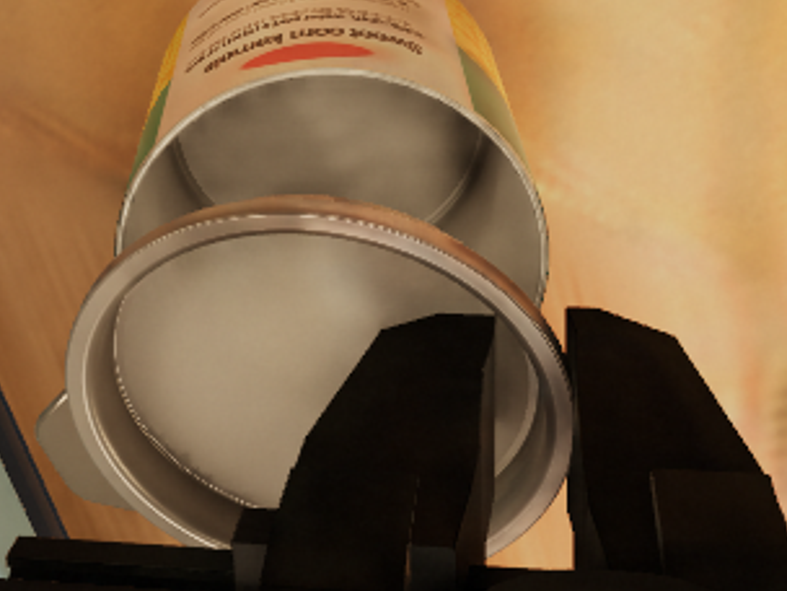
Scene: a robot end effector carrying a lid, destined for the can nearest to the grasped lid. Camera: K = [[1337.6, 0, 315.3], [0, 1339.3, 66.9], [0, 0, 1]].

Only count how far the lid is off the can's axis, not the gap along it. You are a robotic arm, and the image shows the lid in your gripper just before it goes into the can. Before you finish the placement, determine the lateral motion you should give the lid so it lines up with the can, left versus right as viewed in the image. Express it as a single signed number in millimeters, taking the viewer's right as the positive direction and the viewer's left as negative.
+1.2 mm

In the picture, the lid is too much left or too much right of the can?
Too much left

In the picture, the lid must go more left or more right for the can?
More right

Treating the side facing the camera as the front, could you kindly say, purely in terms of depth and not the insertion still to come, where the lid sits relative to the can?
Behind it

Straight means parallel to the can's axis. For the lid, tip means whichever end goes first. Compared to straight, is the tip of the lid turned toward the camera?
Yes

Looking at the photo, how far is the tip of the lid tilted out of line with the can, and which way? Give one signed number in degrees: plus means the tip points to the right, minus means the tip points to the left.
8°

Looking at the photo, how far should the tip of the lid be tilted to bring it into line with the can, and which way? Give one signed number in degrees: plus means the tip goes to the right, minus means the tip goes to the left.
-8°
